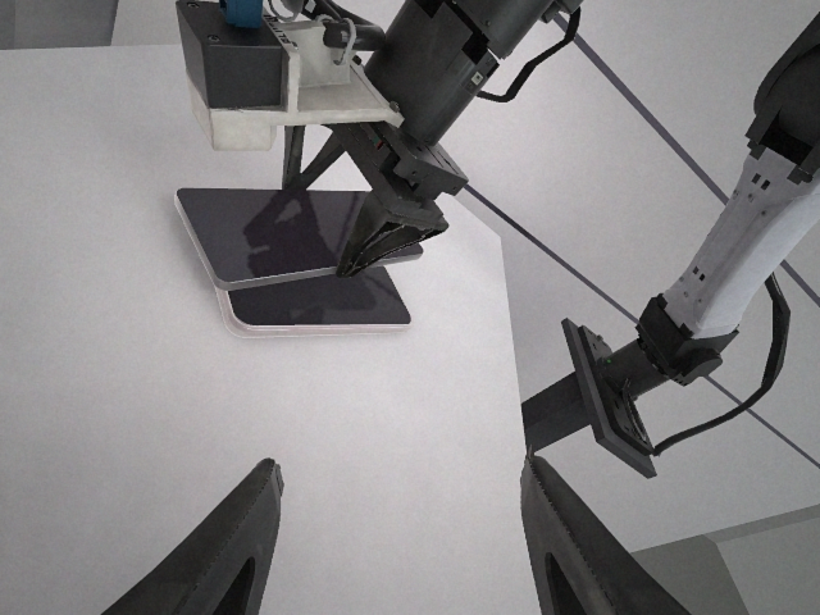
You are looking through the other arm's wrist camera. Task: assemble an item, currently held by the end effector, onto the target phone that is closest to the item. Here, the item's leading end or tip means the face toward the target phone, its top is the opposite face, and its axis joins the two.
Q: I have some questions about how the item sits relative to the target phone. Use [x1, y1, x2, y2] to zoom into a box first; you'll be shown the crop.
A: [40, 70, 410, 440]
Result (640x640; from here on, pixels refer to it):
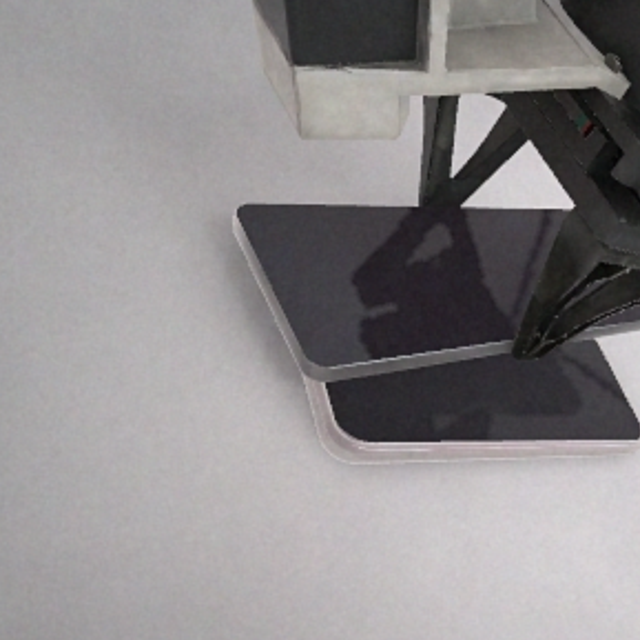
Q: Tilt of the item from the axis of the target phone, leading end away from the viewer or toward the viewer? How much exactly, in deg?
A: 7° away
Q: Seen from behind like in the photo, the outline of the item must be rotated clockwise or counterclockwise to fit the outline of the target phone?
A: clockwise
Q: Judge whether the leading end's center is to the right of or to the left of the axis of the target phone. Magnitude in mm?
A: 26.7 mm left
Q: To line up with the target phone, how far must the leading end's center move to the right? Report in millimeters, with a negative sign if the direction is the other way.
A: +26.7
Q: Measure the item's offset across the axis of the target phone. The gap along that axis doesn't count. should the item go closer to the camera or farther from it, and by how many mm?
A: closer to the camera, 20.2 mm
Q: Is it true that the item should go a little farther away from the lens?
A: No
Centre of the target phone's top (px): (497, 372)
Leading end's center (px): (480, 284)
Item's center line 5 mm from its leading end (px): (484, 275)
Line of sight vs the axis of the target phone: 52°
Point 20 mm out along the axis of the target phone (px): (521, 341)
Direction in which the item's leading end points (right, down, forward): [-0.49, 0.57, 0.66]
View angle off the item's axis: 51°
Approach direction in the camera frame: [-0.60, 0.60, 0.53]
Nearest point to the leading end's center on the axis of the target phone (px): (518, 344)
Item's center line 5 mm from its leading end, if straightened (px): (485, 275)
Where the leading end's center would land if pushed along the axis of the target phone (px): (461, 312)
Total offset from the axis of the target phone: 33.4 mm
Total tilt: 10°
